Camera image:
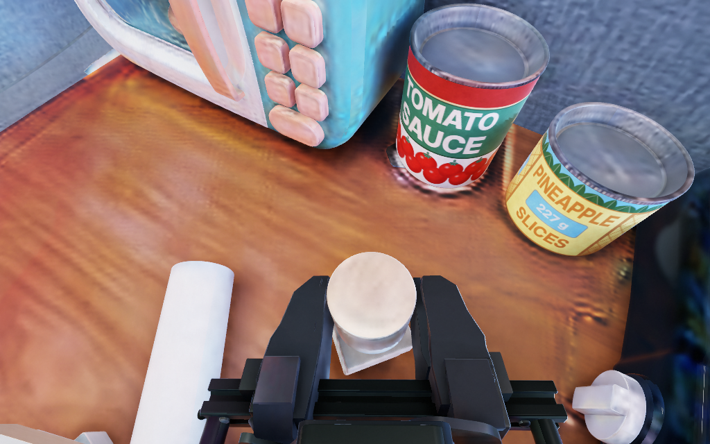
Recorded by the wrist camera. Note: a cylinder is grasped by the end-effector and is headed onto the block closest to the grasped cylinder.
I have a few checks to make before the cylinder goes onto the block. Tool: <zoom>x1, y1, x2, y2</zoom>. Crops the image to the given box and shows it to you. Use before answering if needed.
<zoom>310, 260, 460, 410</zoom>
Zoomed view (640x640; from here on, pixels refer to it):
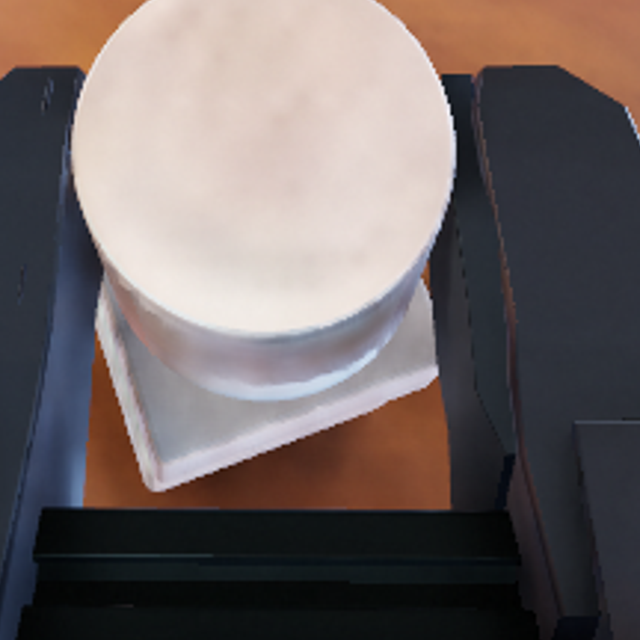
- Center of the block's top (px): x=258, y=267
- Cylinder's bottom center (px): x=262, y=235
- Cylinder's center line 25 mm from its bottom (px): x=262, y=154
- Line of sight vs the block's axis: 14°
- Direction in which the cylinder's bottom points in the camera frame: [0.04, 0.50, 0.87]
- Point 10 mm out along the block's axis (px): x=264, y=242
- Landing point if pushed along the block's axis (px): x=255, y=264
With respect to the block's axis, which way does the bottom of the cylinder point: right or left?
Right
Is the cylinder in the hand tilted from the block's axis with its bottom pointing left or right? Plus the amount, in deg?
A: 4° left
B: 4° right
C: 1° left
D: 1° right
B
